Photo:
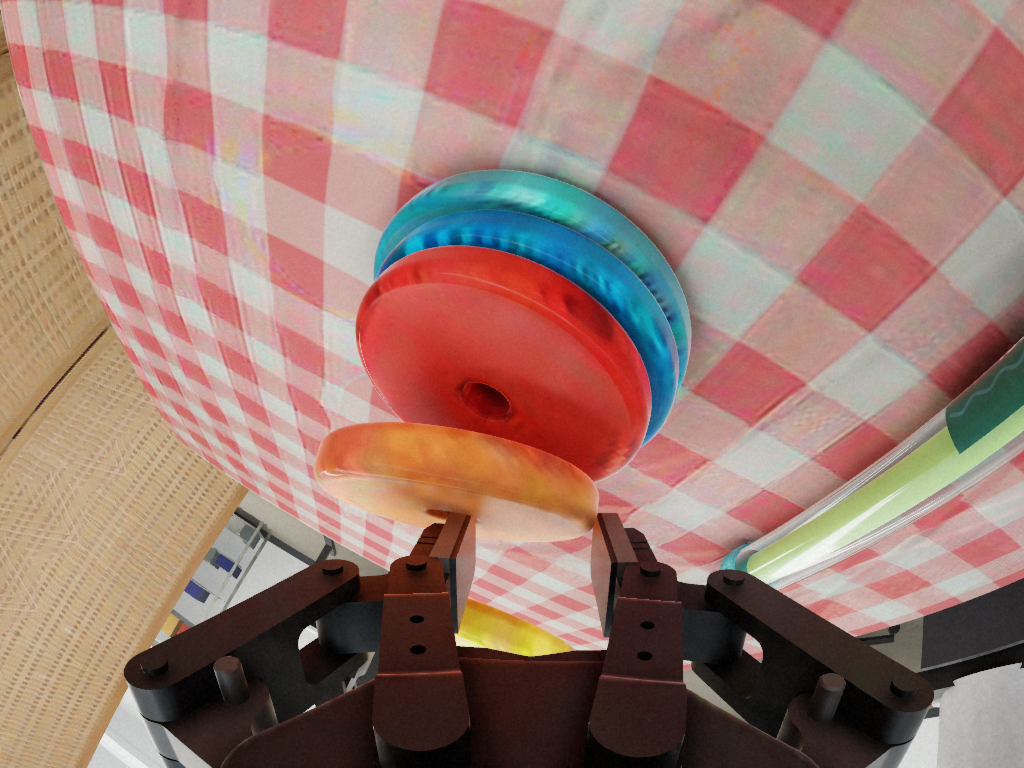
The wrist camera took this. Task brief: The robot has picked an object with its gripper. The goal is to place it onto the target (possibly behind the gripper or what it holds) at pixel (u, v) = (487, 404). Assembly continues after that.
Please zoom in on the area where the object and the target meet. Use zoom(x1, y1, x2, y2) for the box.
zoom(200, 90, 770, 660)
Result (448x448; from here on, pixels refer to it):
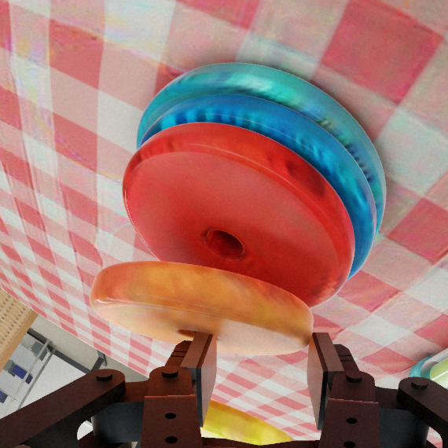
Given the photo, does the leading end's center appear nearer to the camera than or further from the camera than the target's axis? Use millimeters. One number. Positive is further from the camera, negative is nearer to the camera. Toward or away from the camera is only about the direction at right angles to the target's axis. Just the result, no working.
14
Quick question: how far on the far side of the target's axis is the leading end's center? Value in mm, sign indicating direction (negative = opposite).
14
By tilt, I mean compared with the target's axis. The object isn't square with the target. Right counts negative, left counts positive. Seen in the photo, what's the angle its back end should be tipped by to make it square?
16.4°
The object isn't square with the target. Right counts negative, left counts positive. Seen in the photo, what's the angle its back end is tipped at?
-16.4°
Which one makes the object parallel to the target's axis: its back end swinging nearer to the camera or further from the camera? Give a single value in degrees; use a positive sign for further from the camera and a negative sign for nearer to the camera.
-9.8
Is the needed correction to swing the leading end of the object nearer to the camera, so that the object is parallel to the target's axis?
No
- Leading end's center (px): (203,299)
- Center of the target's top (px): (226,246)
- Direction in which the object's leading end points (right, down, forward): [0.14, -0.89, 0.42]
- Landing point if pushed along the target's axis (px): (221,264)
